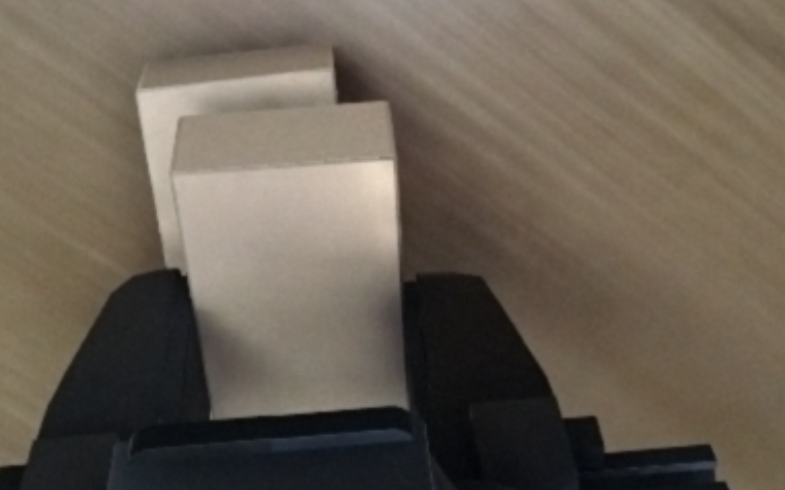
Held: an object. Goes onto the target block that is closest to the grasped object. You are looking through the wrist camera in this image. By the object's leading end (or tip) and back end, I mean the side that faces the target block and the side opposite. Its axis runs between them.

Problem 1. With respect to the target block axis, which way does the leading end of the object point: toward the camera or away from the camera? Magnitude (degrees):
10° toward
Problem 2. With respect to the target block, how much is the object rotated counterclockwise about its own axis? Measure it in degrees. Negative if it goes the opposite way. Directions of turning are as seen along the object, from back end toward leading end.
-1
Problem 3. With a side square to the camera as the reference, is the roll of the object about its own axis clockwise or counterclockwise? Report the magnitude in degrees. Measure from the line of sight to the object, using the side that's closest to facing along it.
5° counterclockwise
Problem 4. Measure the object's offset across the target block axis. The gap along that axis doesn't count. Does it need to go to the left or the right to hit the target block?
left
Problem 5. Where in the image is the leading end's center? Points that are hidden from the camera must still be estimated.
(302, 276)
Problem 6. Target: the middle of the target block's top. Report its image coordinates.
(260, 259)
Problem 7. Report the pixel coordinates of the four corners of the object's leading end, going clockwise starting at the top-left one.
(176, 115), (389, 99), (407, 411), (229, 426)
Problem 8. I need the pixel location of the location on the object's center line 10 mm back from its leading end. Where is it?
(303, 318)
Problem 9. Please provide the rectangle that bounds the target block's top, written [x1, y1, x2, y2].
[132, 66, 373, 430]
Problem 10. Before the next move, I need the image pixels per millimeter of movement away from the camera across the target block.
5.7
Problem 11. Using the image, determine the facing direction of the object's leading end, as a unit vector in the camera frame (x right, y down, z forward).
[-0.07, -0.55, 0.83]
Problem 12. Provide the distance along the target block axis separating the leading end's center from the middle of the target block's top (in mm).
6
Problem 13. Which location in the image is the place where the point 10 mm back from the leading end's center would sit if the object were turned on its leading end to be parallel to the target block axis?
(303, 308)
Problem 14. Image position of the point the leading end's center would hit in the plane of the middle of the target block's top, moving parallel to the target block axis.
(302, 258)
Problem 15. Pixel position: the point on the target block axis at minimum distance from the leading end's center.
(259, 277)
